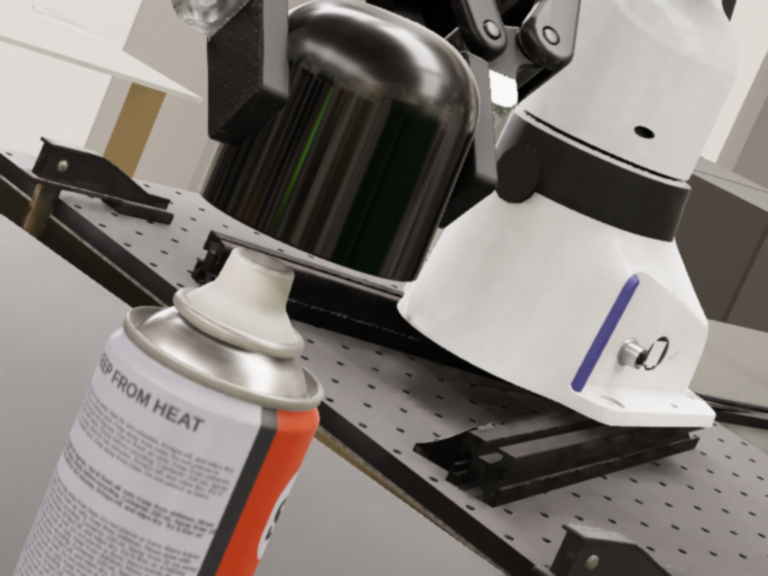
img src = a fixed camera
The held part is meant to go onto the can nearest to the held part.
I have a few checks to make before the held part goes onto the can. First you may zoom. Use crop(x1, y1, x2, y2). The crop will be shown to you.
crop(100, 10, 520, 430)
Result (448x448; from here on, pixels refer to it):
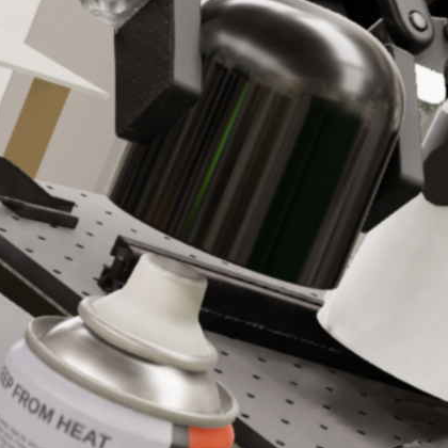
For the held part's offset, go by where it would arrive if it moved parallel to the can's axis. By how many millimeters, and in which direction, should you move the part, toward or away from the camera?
7.7 mm away from the camera
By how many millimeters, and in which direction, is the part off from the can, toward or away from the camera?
7.7 mm toward the camera
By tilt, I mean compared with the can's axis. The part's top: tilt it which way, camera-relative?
Toward the camera.
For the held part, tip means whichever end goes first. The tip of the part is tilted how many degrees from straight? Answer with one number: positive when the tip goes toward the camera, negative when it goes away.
+2°
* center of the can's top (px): (175, 266)
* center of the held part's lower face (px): (221, 239)
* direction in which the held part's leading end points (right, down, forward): [-0.38, 0.91, 0.15]
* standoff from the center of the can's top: 10.9 mm
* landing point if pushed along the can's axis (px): (202, 285)
